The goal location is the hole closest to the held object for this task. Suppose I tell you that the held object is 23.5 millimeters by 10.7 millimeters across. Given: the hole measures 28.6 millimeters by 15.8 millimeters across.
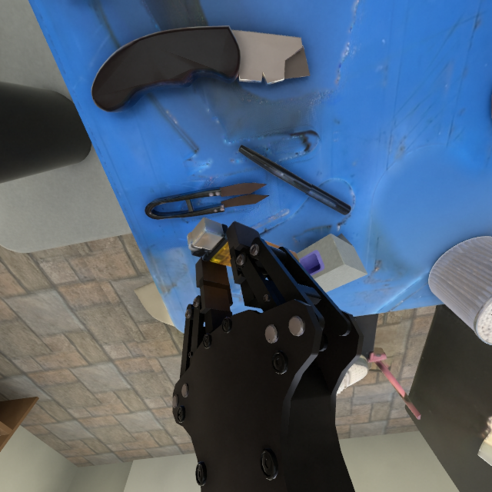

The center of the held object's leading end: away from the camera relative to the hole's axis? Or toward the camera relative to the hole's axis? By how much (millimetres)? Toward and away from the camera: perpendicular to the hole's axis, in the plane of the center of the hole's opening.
9.2 mm toward
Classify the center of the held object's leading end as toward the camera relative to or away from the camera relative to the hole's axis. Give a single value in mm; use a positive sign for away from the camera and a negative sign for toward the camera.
-9.2
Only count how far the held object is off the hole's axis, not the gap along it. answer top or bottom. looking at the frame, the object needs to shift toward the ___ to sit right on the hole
top
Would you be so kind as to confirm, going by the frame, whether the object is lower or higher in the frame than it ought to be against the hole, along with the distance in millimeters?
Lower, 2.9 mm
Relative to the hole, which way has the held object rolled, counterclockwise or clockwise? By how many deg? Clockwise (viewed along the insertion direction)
6.3° counterclockwise
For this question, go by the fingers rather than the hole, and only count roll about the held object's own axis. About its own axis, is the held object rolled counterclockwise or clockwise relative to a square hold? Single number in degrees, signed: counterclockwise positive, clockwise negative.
-1.7
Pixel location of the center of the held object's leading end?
(287, 265)
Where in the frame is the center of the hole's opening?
(304, 267)
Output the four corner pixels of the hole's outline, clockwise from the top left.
(289, 266), (315, 252), (321, 268), (294, 282)
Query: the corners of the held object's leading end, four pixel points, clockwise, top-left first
(275, 268), (296, 251), (301, 263), (279, 279)
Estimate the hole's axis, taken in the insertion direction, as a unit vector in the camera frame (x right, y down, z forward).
[0.72, 0.25, 0.65]
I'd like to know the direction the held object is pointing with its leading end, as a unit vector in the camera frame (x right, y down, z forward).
[0.74, 0.25, 0.63]
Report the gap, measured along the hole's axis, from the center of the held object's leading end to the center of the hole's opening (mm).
35.3
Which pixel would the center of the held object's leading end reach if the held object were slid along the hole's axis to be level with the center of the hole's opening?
(312, 273)
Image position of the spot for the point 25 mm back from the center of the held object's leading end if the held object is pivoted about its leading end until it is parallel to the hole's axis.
(265, 258)
